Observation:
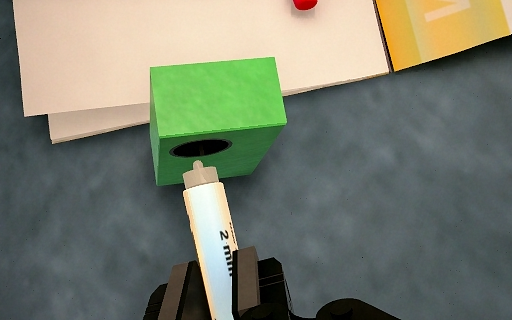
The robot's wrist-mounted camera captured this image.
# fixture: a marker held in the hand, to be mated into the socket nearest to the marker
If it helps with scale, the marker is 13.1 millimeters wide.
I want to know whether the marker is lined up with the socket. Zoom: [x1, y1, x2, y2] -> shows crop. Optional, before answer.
[80, 110, 270, 300]
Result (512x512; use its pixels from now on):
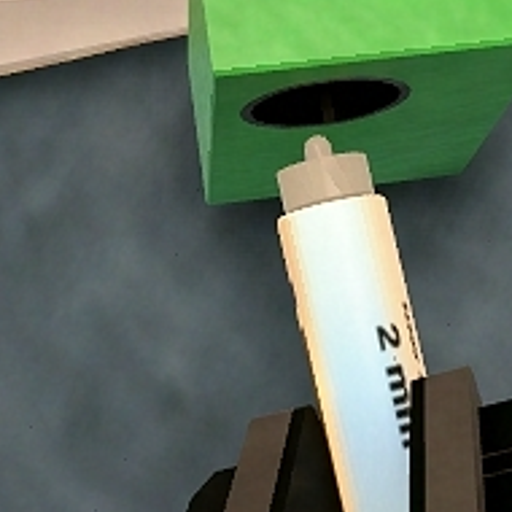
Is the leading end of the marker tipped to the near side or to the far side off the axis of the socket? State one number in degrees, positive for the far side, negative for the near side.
-5
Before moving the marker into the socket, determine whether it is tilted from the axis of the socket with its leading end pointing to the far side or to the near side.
near side
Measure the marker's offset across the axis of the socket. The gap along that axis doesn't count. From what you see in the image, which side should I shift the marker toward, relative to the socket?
The right
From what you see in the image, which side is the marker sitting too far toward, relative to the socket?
The left
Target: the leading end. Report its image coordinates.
[314, 135]
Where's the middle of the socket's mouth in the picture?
[326, 103]
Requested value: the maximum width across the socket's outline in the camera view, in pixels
151 px
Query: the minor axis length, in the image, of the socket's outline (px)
40 px
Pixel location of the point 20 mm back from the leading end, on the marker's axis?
[351, 298]
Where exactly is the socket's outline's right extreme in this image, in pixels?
[400, 92]
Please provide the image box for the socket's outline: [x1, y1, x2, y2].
[250, 80, 400, 125]
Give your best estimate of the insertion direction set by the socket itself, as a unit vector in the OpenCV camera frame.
[-0.17, -0.96, 0.23]
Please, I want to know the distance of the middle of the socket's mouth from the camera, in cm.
19.1 cm
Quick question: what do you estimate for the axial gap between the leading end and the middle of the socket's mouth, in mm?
3.7 mm
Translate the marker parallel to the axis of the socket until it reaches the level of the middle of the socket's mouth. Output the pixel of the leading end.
[310, 106]
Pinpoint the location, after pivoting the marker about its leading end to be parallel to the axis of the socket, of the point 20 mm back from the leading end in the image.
[339, 299]
